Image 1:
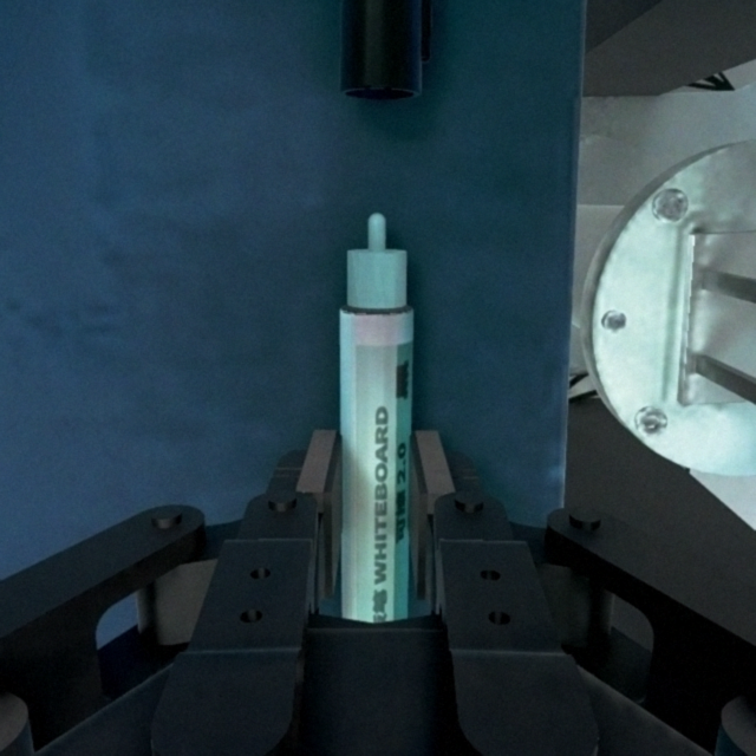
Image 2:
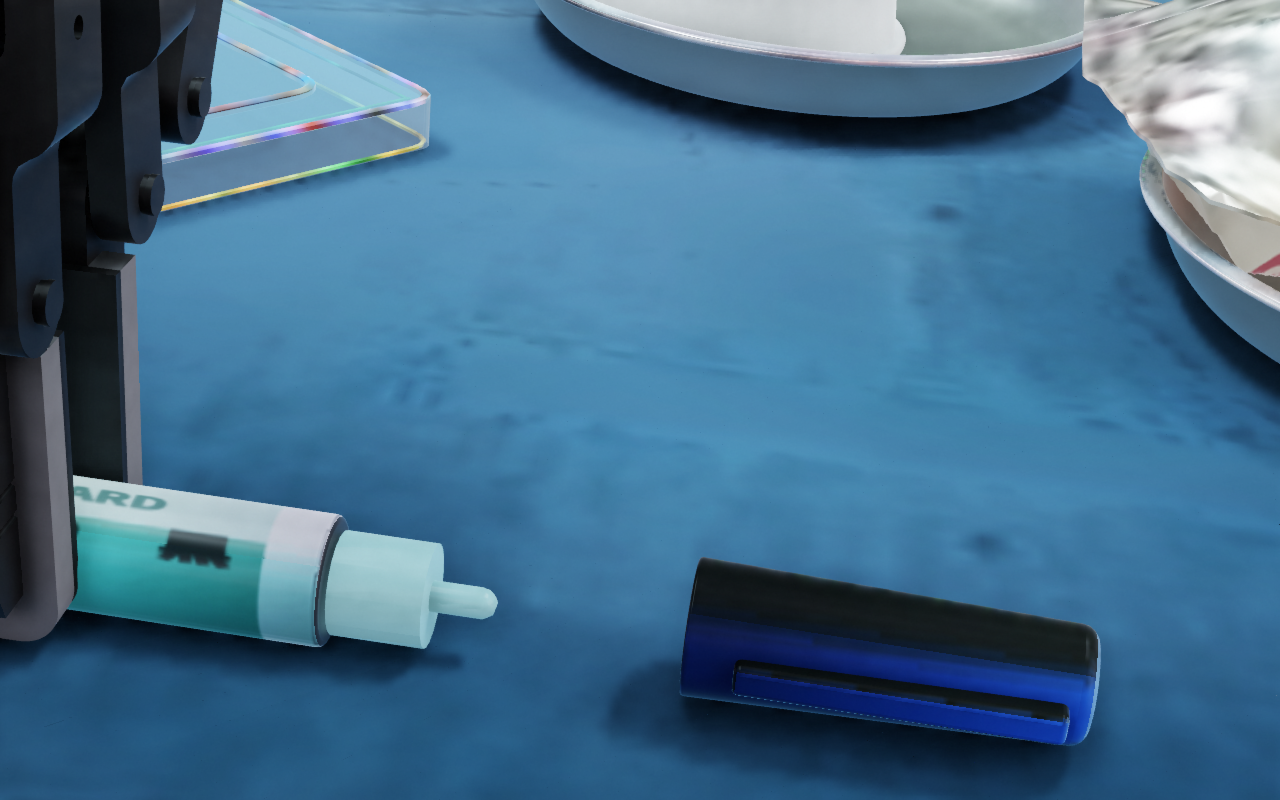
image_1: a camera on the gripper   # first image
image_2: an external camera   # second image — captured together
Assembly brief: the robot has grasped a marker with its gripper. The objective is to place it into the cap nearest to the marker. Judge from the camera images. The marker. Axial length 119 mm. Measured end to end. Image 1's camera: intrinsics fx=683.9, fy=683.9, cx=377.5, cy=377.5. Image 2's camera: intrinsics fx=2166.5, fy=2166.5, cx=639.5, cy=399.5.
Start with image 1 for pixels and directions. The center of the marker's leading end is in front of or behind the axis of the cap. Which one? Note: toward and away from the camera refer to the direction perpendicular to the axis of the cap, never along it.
Behind
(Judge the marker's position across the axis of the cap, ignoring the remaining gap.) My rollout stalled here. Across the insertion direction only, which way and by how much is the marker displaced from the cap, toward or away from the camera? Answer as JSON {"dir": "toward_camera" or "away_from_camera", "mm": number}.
{"dir": "away_from_camera", "mm": 1.5}
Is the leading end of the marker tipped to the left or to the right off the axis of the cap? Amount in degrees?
Left, 0.3 degrees
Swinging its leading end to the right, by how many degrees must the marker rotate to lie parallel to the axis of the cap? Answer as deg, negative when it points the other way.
0.3
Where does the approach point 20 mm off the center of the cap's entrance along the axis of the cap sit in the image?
(379, 198)
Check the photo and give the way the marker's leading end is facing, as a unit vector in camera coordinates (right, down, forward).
[0.00, -0.97, -0.25]
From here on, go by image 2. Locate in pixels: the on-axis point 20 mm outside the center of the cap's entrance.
(521, 600)
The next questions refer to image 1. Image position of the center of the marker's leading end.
(377, 213)
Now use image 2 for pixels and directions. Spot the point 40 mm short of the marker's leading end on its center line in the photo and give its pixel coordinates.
(168, 557)
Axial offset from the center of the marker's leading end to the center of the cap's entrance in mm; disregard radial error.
22.9 mm
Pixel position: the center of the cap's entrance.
(690, 625)
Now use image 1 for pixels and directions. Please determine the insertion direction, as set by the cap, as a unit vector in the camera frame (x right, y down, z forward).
[0.01, -0.97, -0.25]
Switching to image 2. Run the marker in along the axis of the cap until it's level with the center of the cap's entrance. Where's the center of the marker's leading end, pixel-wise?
(689, 634)
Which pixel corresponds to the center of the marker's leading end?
(497, 605)
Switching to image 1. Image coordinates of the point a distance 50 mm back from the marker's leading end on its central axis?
(376, 439)
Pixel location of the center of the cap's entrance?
(380, 94)
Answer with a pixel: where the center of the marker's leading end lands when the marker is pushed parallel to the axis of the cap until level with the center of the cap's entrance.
(378, 95)
